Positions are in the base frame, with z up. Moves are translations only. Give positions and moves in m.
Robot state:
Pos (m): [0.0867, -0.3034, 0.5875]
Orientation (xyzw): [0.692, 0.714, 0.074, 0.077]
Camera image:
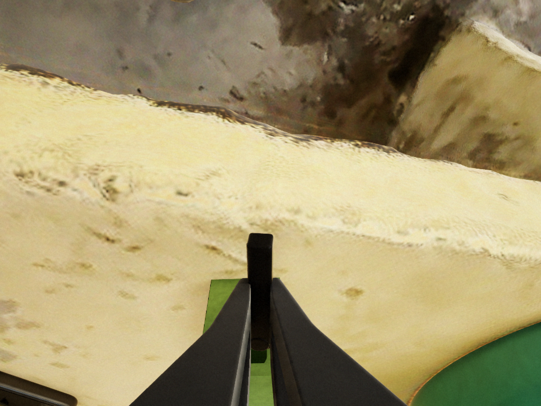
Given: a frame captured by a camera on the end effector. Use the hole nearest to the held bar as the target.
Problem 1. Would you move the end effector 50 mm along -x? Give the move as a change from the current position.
[-0.0500, 0.0000, 0.0000]
